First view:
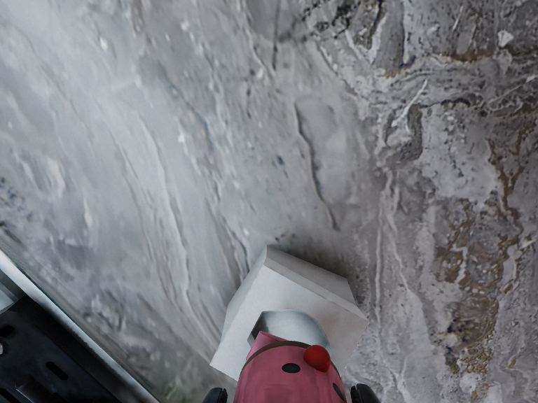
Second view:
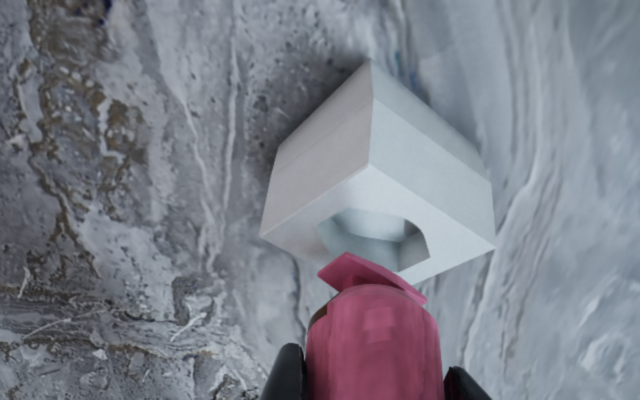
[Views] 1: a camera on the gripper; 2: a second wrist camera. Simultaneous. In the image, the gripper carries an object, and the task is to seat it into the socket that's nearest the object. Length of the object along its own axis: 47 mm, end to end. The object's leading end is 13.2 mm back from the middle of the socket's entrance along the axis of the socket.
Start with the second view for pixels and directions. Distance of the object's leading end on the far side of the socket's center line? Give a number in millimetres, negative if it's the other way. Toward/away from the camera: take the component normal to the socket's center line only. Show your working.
The second view: leading end at (373, 282), socket at (373, 242)
The first view: leading end at (289, 360), socket at (289, 345)
Let g be the gap along the axis, d the offset away from the second view's camera, and s the offset to the right in the second view
s ≈ 0.5 mm
In the second view it looks 10.9 mm out along the axis: 0.83 g + 0.56 d = 10.9
In the first view it looks 5.0 mm out along the axis: 0.36 g - 0.92 d + 0.17 s = 5.0
Solving: g = 13.2 mm, d = -0.2 mm
So: -0.2

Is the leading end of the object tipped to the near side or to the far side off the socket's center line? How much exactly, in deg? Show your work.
If it were straight, the object would be seen about 60° from end-on
It's seen about 53° from end-on
Its back end leans 60 - 53 = 7° to the near side, so its leading end points to the far side
So: 7° to the far side

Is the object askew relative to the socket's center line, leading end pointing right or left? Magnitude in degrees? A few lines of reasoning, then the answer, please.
Leading end at (373, 282)
30 mm back along its center line: (372, 383)
If it were straight, that would be at (366, 390)
The difference has a component of 5.7 px right
At about 4.2 px/mm, that's 5.7 / 4.2 = 1.4 mm
Its back end leans asin(1.4 / 30) = 3° that way, so its leading end points left
So: 3° left
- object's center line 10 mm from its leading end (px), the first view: (289, 378)
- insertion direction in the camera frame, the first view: [0.04, 0.05, 1.00]
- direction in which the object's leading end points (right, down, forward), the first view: [0.06, -0.09, 0.99]
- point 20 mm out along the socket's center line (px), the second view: (369, 304)
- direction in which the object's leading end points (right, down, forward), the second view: [0.07, -0.71, 0.71]
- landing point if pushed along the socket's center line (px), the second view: (375, 241)
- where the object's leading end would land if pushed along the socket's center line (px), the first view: (288, 346)

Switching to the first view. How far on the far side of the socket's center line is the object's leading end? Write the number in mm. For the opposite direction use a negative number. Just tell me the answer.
0.3
